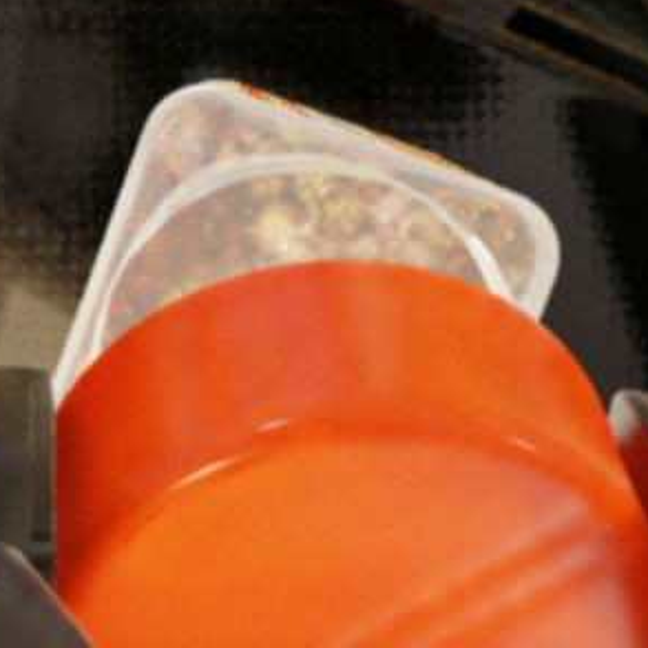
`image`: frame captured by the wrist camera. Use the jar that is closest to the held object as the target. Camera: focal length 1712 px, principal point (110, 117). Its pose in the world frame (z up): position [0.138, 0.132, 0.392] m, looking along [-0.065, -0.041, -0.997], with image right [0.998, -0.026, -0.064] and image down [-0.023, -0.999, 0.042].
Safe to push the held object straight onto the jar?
Not yet. Tilt the held object's back end 5.0° left and 25.2° up in the image, pivoting on its leading end. Move the held object 5.4 mm up in the image. Then slide it straight on.
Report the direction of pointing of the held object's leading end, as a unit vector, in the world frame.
[-0.08, 0.43, -0.90]
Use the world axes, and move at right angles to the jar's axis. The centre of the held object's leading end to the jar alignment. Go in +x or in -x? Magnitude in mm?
+x, 0.3 mm
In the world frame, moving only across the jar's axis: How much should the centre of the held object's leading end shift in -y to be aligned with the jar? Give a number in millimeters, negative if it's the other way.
-5.4
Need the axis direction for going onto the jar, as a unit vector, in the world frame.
[0.00, 0.00, -1.00]
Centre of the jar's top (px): (308, 395)
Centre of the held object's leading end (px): (320, 502)
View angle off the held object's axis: 41.1°
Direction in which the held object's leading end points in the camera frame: [-0.03, -0.46, 0.89]
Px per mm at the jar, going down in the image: 8.8
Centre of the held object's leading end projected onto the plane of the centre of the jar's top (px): (307, 442)
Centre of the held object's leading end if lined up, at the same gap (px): (322, 448)
